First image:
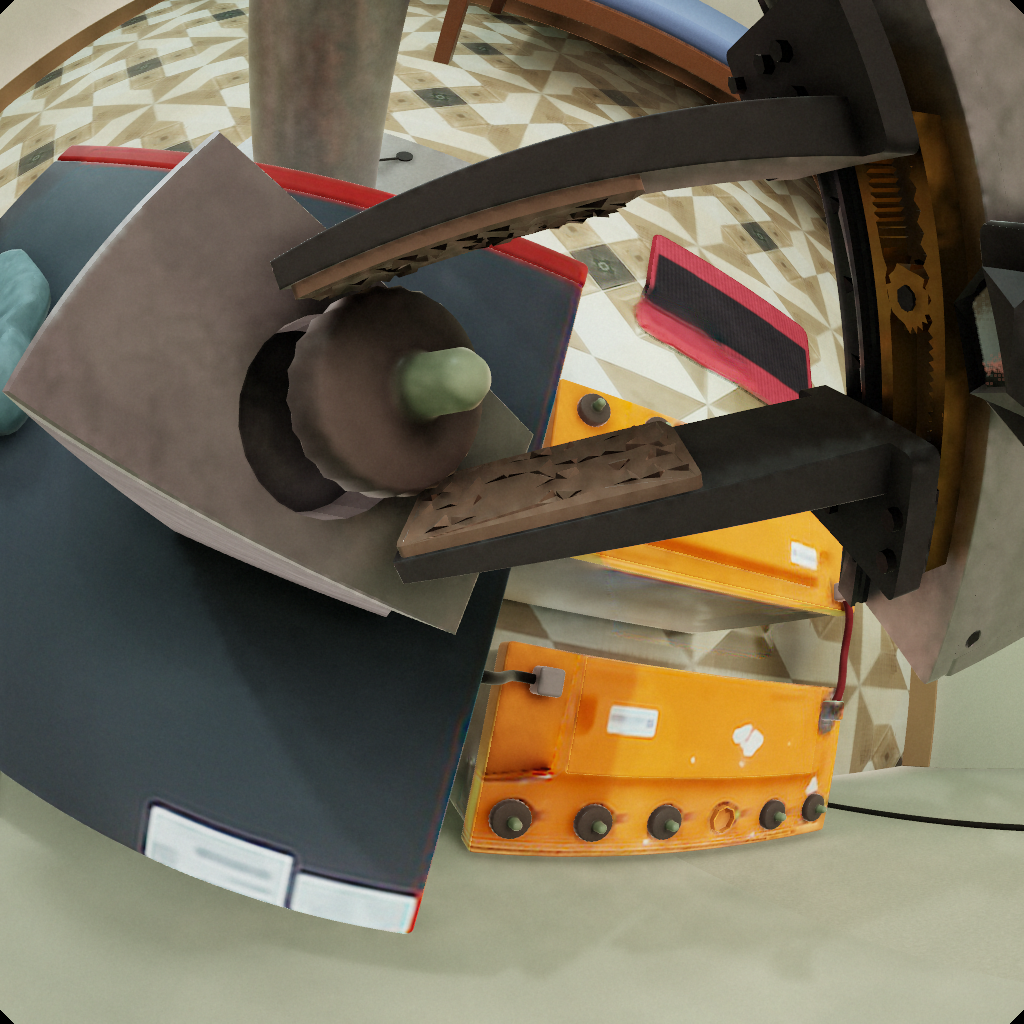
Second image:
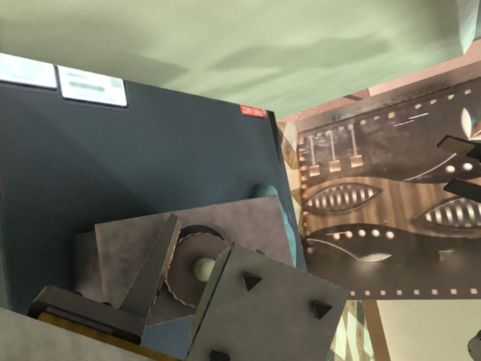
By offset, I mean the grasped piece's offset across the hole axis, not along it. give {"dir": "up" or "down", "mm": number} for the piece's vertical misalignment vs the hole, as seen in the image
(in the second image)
{"dir": "down", "mm": 6.4}

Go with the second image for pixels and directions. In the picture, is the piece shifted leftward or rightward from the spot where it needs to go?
It's shifted leftward.
